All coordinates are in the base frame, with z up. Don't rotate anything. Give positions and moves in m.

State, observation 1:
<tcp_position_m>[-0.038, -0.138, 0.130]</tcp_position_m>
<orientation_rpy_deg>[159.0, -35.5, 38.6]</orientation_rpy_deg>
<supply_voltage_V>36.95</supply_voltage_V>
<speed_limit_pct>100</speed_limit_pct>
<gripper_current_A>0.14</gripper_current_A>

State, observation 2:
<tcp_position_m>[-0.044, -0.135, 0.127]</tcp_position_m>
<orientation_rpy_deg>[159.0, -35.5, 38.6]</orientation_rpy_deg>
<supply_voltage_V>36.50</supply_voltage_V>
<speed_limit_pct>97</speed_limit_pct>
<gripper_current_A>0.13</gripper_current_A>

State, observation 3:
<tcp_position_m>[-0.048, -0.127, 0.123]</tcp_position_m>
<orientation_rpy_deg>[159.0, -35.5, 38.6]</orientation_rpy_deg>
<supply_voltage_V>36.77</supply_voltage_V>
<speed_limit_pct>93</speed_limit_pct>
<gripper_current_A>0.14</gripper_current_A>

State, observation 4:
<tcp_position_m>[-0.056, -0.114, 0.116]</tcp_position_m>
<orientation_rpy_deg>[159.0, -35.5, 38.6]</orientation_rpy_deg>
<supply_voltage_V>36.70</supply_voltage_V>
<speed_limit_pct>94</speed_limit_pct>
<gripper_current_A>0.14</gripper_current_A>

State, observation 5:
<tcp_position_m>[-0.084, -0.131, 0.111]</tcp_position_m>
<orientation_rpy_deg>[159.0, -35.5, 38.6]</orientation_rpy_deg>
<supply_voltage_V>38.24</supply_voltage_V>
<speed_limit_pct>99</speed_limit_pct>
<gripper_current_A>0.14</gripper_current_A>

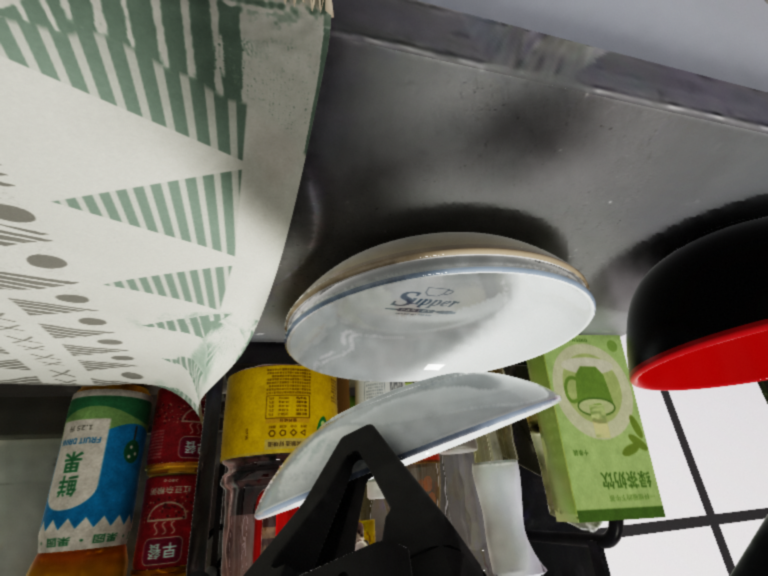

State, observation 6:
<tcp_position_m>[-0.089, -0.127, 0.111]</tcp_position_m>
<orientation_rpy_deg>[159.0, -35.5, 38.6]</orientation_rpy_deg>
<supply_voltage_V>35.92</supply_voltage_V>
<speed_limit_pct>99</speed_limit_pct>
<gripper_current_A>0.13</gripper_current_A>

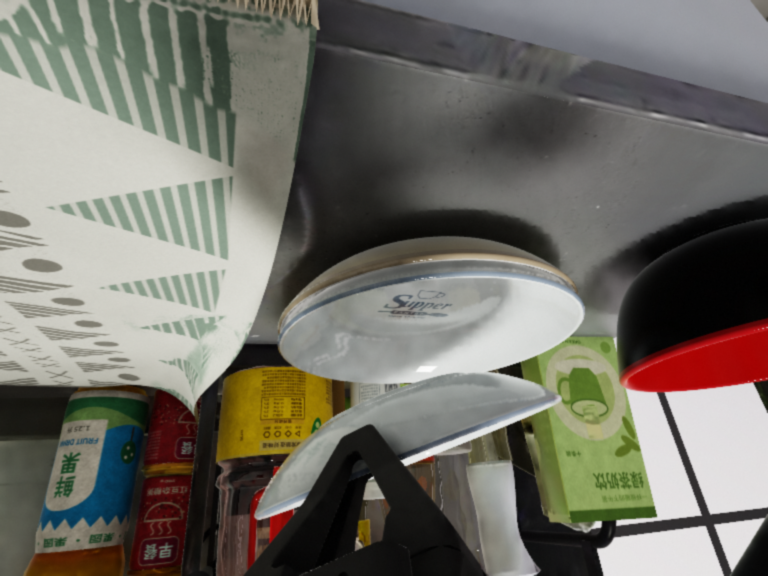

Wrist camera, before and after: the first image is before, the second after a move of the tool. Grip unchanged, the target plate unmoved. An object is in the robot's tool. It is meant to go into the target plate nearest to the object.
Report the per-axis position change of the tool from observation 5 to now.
[-0.005, 0.004, 0.000]
